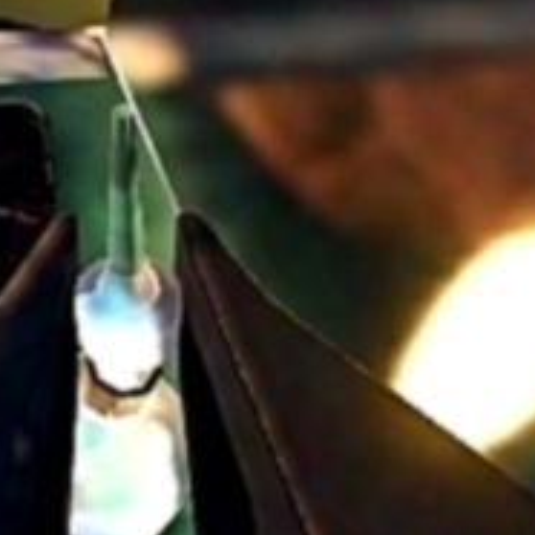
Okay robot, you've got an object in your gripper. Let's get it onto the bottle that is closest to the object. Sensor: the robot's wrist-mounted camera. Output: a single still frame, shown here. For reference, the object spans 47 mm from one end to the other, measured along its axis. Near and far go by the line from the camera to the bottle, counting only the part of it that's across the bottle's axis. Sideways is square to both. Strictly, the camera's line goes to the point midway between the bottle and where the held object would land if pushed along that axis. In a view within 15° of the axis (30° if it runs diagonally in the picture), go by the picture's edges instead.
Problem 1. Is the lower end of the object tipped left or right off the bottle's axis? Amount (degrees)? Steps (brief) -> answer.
Lower end at [128, 329]
30 mm back along its center line: [125, 208]
If it were straight, that would be at [185, 209]
The difference has a component of 54.5 px left
At about 7.97 px/mm, that's 54.5 / 7.97 = 6.8 mm
Its rear end leans asin(6.8 / 30) = 13° that way, so its lower end points right
So: right, 13°

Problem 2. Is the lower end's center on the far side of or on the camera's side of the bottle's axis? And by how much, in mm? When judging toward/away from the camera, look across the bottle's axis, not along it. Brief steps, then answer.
Lower end at [128, 329], bottle at [123, 363]
Gap along the axis ≈ 2.3 mm
Pushed straight on, it lands at [125, 336]
Its miss has a component of 24.9 px away from the camera
Scale that way ≈ 5.38 px/mm
Offset = 24.9 / 5.38 = 4.6 mm
So: far side, 4.6 mm

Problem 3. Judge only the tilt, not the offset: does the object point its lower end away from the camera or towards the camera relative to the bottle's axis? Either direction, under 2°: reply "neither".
away
